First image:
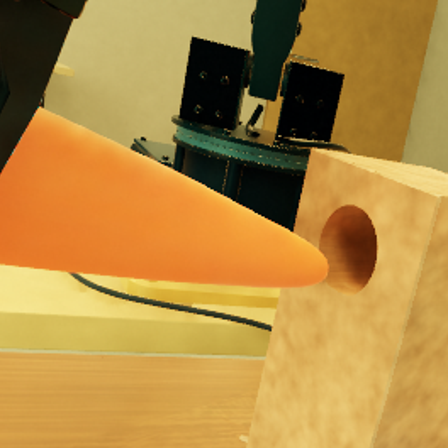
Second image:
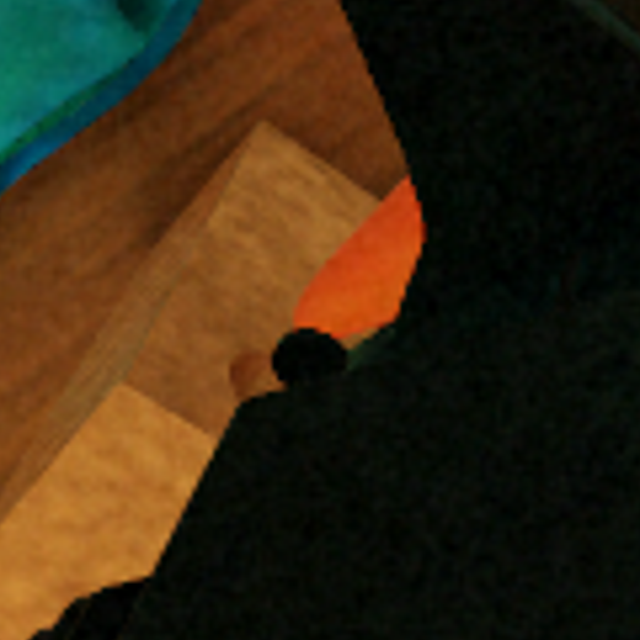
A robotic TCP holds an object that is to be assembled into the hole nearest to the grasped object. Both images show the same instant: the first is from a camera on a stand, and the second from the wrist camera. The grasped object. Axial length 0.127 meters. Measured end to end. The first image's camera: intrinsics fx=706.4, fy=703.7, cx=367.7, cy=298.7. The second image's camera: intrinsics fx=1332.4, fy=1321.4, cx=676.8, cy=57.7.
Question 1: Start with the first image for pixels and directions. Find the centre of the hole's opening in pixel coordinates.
[346, 250]
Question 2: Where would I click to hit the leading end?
[325, 271]
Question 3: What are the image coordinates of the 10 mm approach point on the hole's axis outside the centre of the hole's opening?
[308, 248]
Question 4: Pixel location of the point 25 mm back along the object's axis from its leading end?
[207, 240]
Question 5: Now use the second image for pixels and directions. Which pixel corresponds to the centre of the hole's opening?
[289, 401]
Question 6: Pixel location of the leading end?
[300, 329]
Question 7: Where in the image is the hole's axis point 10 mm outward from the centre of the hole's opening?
[335, 348]
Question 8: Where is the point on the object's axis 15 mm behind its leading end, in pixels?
[384, 270]
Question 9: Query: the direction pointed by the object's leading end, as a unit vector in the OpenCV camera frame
[-0.80, 0.57, 0.20]
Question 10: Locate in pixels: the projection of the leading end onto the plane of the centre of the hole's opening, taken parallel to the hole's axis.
[264, 371]
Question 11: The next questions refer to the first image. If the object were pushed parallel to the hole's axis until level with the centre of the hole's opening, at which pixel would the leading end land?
[356, 272]
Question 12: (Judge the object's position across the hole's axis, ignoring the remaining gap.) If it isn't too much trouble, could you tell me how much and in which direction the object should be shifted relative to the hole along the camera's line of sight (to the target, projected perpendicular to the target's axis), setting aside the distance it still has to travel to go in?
3.4 mm away from the camera
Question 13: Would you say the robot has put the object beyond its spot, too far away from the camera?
No
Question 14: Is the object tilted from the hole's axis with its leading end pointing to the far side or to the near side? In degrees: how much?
9° to the near side
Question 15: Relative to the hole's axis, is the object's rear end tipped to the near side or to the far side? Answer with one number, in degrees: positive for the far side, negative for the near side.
+9
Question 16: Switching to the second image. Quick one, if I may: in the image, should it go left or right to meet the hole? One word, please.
right
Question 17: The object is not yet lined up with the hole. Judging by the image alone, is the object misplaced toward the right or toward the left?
Toward the left
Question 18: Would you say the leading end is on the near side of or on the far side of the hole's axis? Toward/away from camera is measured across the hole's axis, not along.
far side
